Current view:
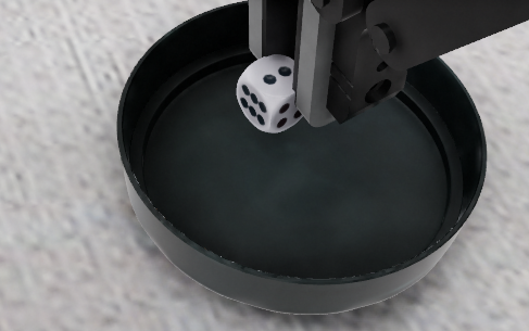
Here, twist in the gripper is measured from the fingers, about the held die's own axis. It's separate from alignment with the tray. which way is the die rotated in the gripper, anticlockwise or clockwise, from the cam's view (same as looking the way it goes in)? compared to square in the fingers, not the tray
anticlockwise

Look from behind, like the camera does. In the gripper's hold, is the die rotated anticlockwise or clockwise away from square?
It's rotated anticlockwise by 5.8 degrees.

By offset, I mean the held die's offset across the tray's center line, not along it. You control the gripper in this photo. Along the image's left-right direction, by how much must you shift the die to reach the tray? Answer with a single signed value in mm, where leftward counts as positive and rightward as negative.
-7.9 mm

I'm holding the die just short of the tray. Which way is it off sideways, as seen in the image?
Left.
